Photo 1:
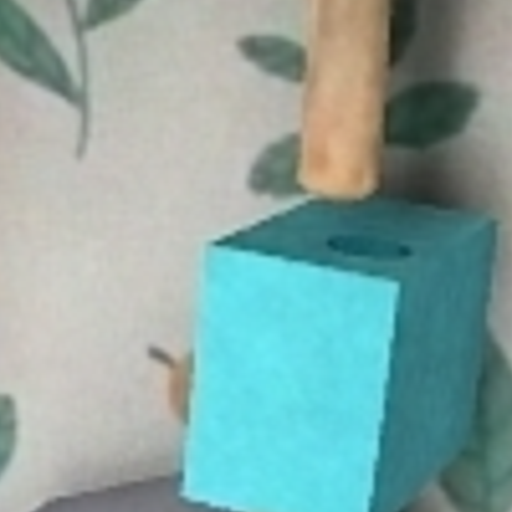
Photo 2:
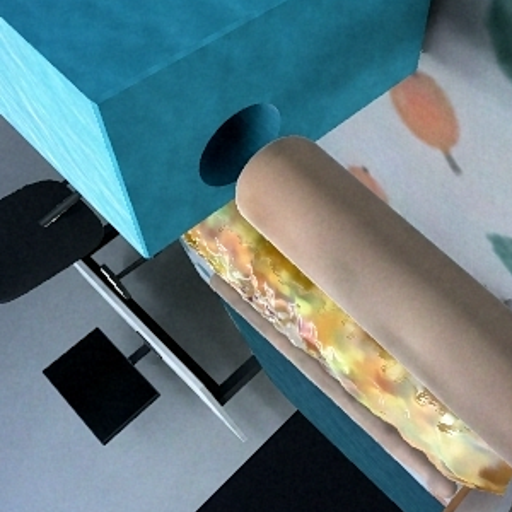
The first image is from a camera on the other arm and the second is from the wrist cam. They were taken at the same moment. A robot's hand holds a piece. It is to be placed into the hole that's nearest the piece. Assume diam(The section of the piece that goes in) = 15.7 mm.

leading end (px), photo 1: (337, 199)
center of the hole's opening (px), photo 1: (369, 247)
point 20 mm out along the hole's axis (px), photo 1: (379, 147)
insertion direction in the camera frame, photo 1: [-0.02, 0.96, 0.29]
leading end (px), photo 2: (262, 163)
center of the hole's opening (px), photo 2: (241, 145)
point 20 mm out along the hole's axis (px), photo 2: (324, 218)
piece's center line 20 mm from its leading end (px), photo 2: (352, 244)
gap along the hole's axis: 9.0 mm
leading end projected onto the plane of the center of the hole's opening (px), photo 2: (223, 130)
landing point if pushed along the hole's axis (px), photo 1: (333, 244)
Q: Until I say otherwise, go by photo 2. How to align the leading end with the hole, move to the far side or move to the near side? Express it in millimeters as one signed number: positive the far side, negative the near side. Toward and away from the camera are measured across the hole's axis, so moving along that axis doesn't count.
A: +7.3
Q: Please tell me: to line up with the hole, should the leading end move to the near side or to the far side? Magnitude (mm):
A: far side, 7.3 mm
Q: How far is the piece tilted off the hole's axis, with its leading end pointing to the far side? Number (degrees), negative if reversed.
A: +1.3
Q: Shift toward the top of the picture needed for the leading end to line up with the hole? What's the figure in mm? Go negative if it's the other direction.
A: 0.0
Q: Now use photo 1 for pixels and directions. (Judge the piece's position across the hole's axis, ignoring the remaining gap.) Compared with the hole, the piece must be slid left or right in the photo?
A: Right
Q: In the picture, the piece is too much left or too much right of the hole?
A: Too much left
